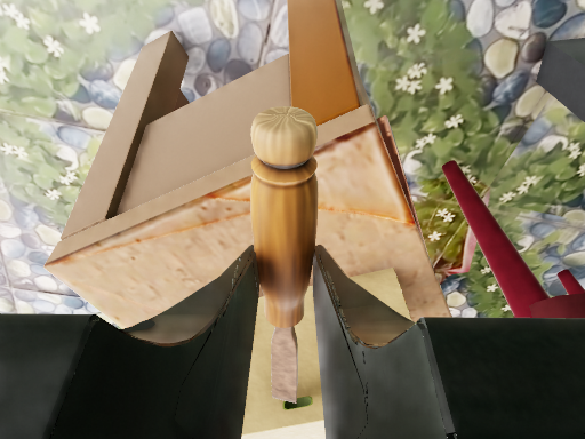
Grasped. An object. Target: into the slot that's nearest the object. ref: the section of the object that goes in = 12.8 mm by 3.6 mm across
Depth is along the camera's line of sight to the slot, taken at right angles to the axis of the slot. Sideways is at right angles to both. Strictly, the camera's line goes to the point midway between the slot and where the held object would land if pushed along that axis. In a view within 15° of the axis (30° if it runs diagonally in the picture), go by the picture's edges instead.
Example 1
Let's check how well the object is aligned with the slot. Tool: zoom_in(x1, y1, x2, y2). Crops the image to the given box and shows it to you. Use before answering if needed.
zoom_in(220, 319, 340, 439)
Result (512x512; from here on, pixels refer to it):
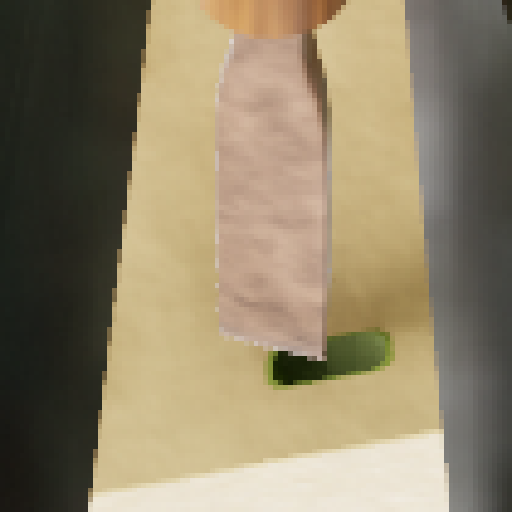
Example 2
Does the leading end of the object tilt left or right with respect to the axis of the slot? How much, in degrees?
Left, 14°
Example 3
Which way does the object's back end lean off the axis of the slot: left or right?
Right
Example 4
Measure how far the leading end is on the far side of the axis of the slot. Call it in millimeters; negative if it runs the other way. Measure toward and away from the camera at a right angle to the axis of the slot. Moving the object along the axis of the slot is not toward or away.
3
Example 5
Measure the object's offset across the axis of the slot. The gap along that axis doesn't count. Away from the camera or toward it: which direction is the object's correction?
Toward the camera.
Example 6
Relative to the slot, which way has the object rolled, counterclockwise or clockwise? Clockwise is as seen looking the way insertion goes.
Clockwise
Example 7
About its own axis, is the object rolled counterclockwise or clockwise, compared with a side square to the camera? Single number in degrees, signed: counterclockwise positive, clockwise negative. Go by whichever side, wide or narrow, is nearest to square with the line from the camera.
-14
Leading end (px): (273, 346)
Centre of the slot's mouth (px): (329, 358)
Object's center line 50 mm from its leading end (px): (274, 105)
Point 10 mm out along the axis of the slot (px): (308, 319)
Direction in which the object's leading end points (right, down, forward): [-0.02, 0.77, 0.64]
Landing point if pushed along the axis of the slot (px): (282, 362)
